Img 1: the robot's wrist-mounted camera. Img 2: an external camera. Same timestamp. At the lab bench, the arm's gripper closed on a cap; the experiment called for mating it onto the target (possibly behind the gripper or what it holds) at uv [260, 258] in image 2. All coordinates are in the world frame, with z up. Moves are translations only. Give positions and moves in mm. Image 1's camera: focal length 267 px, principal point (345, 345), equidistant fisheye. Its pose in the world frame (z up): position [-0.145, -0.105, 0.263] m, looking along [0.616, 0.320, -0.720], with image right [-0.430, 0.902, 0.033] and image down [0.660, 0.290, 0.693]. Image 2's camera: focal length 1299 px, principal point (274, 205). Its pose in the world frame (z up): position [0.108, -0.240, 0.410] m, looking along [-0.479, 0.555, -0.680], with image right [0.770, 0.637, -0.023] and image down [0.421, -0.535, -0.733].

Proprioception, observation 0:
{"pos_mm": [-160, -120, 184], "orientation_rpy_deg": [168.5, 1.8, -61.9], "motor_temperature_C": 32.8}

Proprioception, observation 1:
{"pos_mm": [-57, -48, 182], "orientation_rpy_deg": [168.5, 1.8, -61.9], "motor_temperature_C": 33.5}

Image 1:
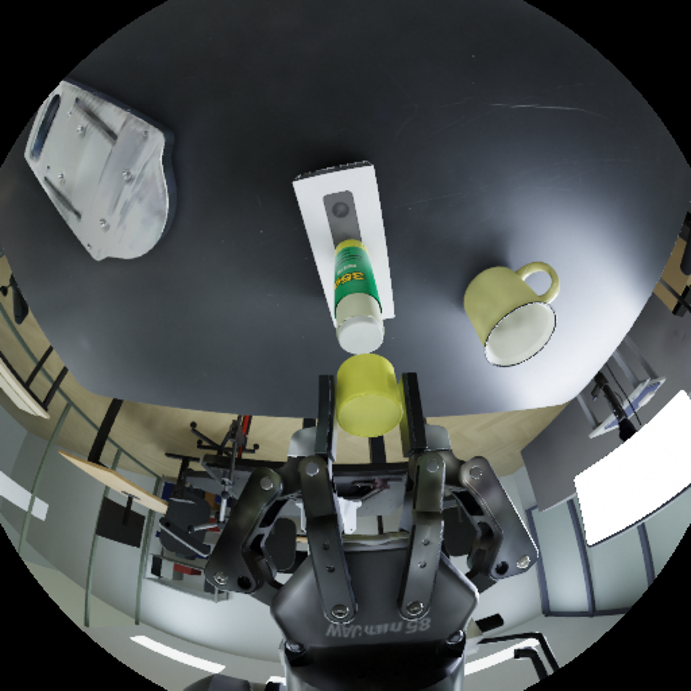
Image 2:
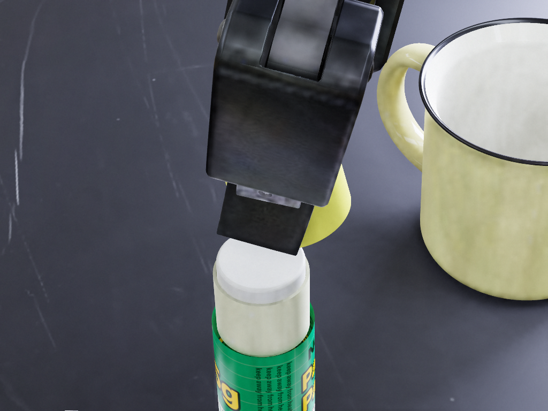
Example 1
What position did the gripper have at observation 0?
[-160, -120, 184]
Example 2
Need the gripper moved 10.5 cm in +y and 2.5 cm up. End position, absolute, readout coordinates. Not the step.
[-57, 57, 207]
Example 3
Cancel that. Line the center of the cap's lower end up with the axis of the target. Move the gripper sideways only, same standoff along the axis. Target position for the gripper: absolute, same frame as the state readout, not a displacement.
[-65, -54, 182]
